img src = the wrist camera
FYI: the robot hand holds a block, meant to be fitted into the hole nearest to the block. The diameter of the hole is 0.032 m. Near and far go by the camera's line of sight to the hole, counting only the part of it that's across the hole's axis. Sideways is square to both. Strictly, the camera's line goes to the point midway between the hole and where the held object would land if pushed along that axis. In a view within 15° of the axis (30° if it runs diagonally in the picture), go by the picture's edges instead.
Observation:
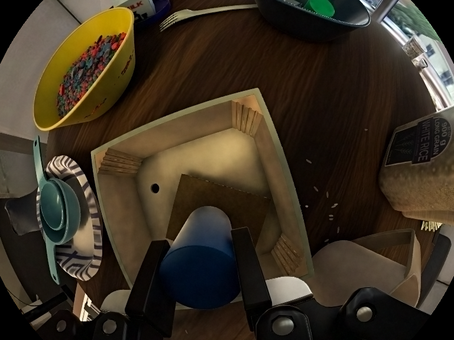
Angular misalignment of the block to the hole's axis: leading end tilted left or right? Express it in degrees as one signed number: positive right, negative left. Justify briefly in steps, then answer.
Leading end at (208, 227)
50 mm back along its center line: (202, 268)
If it were straight, that would be at (189, 258)
The difference has a component of 15.8 px right
At about 2.59 px/mm, that's 15.8 / 2.59 = 6.1 mm
Its rear end leans asin(6.1 / 50) = 7° that way, so its leading end points left
=> -7
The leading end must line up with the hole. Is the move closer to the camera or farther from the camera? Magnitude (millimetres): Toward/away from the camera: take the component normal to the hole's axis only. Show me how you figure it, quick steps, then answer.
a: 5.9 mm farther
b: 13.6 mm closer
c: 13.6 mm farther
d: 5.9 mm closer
Leading end at (208, 227), hole at (212, 227)
Gap along the axis ≈ 25.0 mm
Pushed straight in, it lands at (213, 219)
Its miss has a component of 7.0 px closer to the camera
Scale that way ≈ 1.18 px/mm
Offset = 7.0 / 1.18 = 5.9 mm
=> a
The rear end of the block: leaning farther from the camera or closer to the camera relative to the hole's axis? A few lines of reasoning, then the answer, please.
Leading end at (208, 227)
50 mm back along its center line: (202, 268)
If it were straight, that would be at (189, 258)
The difference has a component of 3.2 px farther from the camera
At about 2.14 px/mm, that's 3.2 / 2.14 = 1.5 mm
Its rear end leans asin(1.5 / 50) = 2° that way, so its leading end points closer to the camera
=> farther
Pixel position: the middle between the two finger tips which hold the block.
(203, 251)
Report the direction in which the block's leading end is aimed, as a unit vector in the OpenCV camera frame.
[-0.05, -0.01, 1.00]
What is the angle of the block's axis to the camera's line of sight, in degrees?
20 degrees
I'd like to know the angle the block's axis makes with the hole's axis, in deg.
7 degrees
